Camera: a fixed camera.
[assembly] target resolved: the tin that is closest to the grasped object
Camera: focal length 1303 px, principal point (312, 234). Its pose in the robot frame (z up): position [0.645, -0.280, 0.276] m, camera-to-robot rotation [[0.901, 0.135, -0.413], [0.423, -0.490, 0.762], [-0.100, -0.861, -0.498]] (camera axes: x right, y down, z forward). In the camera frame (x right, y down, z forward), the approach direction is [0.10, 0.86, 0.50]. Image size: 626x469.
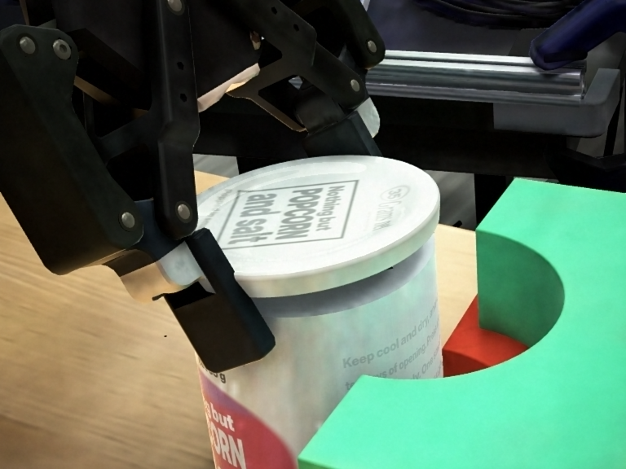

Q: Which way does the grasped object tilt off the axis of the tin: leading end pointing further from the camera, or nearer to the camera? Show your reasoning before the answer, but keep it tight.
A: Leading end at (303, 232)
10 mm back along its center line: (297, 200)
If it were straight, that would be at (300, 201)
The difference has a component of 1.6 px further from the camera
At about 1.69 px/mm, that's 1.6 / 1.69 = 0.9 mm
Its tail end leans asin(0.9 / 10) = 5° that way, so its leading end points nearer to the camera
Answer: nearer
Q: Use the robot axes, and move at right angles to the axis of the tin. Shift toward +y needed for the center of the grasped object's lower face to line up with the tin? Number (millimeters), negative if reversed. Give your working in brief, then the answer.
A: Move to the right ≈ 0.3 mm, along [0.88, 0.48, 0.00]
Move further from the camera ≈ 3.2 mm, along [-0.48, 0.88, 0.00]
y: 0.3 × 0.48 + 3.2 × 0.88 = 3.0 mm
Answer: 3.0
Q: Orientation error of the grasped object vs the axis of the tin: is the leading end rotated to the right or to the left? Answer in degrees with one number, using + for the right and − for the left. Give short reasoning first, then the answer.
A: Leading end at (303, 232)
10 mm back along its center line: (297, 200)
If it were straight, that would be at (300, 201)
The difference has a component of 2.2 px to the left
At about 3.55 px/mm, that's 2.2 / 3.55 = 0.6 mm
Its tail end leans asin(0.6 / 10) = 3° that way, so its leading end points to the right
Answer: 3
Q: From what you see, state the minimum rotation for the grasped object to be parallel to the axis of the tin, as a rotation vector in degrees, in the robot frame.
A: [3, 6, 0]
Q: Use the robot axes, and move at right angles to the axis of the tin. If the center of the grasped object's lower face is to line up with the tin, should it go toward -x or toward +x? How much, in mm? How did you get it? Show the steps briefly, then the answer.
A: Move to the right ≈ 0.3 mm, along [0.88, 0.48, 0.00]
Move further from the camera ≈ 3.2 mm, along [-0.48, 0.88, 0.00]
x: 0.3 × 0.88 + 3.2 × -0.48 = -1.3 mm
Answer: 1.3 mm -x
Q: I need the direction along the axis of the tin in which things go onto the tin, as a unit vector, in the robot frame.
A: [0.00, 0.00, -1.00]
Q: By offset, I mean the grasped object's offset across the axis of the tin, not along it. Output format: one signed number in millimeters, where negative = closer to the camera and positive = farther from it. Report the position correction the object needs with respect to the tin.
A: 3.2
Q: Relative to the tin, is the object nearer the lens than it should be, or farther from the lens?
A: Nearer
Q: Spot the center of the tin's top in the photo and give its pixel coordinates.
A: (306, 244)
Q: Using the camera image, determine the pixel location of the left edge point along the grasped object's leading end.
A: (169, 256)
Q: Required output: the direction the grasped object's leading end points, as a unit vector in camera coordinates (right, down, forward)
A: [0.17, 0.90, 0.41]
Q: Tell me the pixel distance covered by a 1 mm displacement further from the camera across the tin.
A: 1.7
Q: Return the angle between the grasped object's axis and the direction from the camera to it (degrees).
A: 66
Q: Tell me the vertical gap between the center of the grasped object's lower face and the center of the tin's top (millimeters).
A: 6.0
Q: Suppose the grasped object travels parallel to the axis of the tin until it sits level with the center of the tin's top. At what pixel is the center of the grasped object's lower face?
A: (306, 250)
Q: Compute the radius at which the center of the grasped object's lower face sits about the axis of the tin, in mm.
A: 3.2
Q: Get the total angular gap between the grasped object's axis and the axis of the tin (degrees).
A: 7
